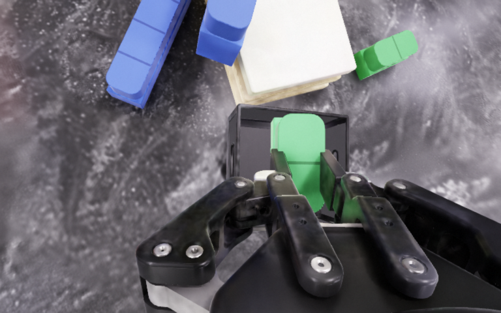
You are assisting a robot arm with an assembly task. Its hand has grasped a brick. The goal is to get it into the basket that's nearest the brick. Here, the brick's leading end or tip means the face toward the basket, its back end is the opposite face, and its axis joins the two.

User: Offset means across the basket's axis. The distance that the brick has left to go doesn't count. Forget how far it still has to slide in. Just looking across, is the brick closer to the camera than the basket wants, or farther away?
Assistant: closer
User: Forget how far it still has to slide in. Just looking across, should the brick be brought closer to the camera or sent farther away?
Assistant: farther away
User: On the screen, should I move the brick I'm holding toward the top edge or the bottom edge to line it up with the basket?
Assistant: bottom
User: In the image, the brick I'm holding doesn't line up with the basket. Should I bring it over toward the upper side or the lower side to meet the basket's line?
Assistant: lower
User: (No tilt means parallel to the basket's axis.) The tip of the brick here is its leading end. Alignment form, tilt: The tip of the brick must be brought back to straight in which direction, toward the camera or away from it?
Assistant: The tip must be brought back 14° toward the camera.
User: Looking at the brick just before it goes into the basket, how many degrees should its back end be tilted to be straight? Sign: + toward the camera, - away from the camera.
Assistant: -14°
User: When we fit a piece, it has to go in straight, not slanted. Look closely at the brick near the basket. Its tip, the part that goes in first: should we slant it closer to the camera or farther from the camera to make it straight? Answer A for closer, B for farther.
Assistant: A
